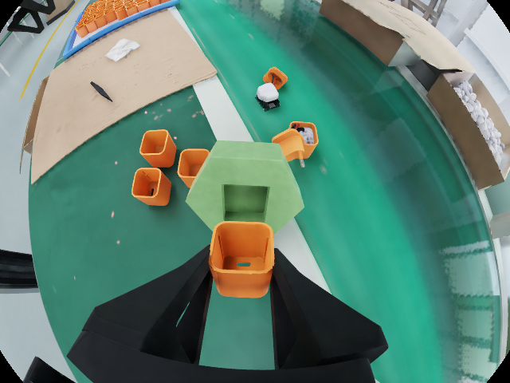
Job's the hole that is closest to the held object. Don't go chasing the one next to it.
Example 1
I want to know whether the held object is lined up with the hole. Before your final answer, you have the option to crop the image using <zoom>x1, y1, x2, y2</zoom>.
<zoom>150, 120, 320, 290</zoom>
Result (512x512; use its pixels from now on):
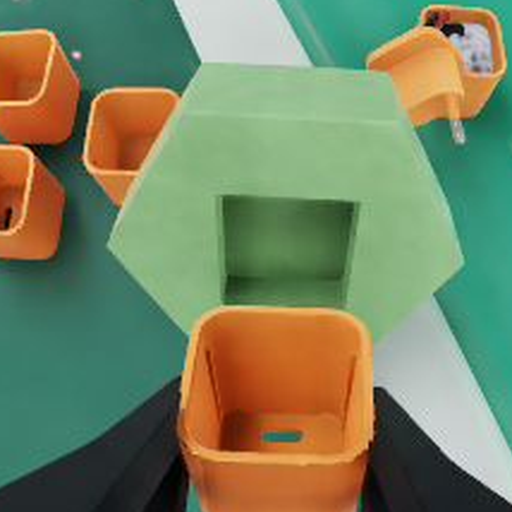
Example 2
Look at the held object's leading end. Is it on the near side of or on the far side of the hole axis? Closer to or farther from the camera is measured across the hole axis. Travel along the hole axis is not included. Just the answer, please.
near side
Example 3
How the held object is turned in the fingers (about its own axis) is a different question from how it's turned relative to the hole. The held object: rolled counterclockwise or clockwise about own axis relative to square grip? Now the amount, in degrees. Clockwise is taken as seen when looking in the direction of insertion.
counterclockwise, 2°
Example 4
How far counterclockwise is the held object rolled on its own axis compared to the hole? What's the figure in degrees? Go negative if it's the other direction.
2
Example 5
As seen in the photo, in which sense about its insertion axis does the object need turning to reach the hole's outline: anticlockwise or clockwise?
clockwise
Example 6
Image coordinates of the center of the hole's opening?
(285,257)
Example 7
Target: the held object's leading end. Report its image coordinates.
(282,362)
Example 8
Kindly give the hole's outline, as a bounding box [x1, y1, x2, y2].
[214, 194, 361, 311]
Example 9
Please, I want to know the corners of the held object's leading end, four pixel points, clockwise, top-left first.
(212,302), (352,307), (341,409), (226,405)
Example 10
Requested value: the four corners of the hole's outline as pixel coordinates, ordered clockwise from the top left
(214,194), (361,201), (345,311), (220,305)
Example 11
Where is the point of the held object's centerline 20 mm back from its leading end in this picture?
(277,447)
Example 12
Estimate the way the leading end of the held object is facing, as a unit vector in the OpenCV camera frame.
[0.01, -0.64, 0.77]
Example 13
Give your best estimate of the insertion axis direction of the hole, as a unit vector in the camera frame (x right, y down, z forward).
[0.00, -0.62, 0.79]
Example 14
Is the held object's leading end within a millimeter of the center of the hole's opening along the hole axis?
no
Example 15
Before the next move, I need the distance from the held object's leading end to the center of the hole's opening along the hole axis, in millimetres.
34 mm
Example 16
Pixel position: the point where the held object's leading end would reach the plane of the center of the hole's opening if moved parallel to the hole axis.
(287,252)
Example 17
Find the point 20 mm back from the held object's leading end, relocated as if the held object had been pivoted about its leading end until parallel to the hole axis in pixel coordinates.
(279,446)
